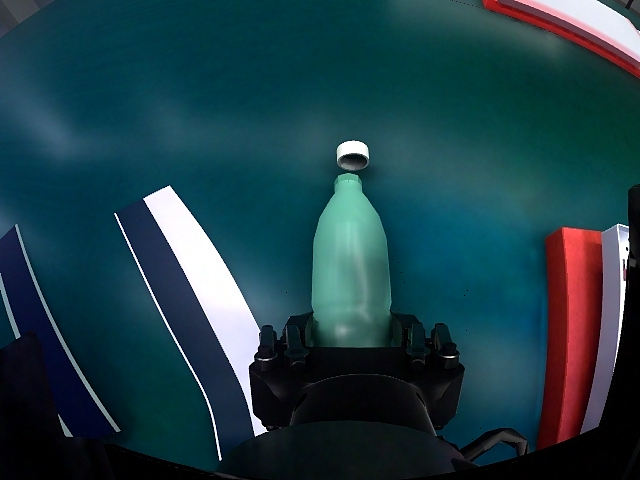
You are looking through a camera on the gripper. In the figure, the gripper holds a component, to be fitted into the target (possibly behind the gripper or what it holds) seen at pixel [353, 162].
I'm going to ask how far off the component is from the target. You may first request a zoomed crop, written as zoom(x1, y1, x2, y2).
zoom(290, 120, 440, 270)
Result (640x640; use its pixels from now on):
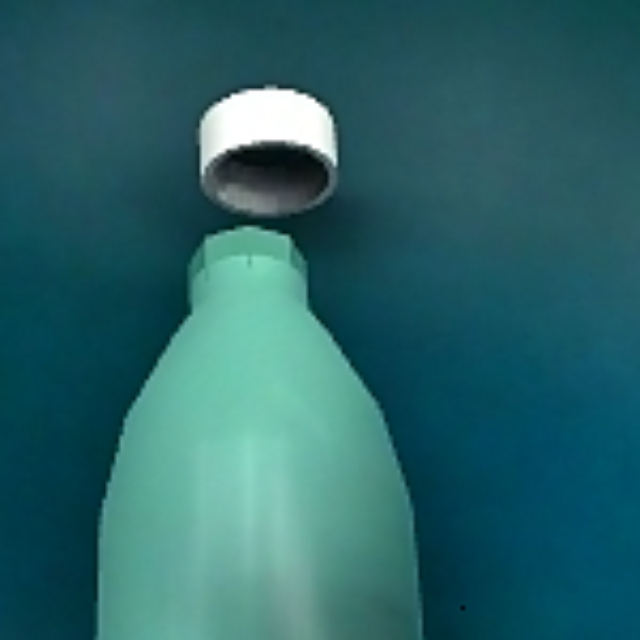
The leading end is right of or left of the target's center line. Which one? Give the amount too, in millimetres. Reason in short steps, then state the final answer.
Leading end at (247,262), target at (269,180)
Gap along the axis ≈ 18.4 mm
Pushed straight in, it lands at (244,192)
Its miss has a component of 26.2 px left
Scale that way ≈ 4.48 px/mm
Offset = 26.2 / 4.48 = 5.8 mm
So: left, 5.8 mm
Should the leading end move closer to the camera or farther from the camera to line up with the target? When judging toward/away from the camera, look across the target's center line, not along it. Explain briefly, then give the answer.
Leading end at (247,262), target at (269,180)
Gap along the axis ≈ 18.4 mm
Pushed straight in, it lands at (244,192)
Its miss has a component of 11.6 px farther from the camera
Scale that way ≈ 2.46 px/mm
Offset = 11.6 / 2.46 = 4.7 mm
So: closer
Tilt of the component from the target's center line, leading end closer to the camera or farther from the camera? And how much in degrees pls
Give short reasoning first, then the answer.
If it were straight, the component would be seen about 60° from end-on
It's seen about 51° from end-on
Its rear end leans 60 - 51 = 9° closer to the camera, so its leading end points farther from the camera
So: farther, 9 deg
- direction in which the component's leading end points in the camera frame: [0.02, -0.88, 0.47]
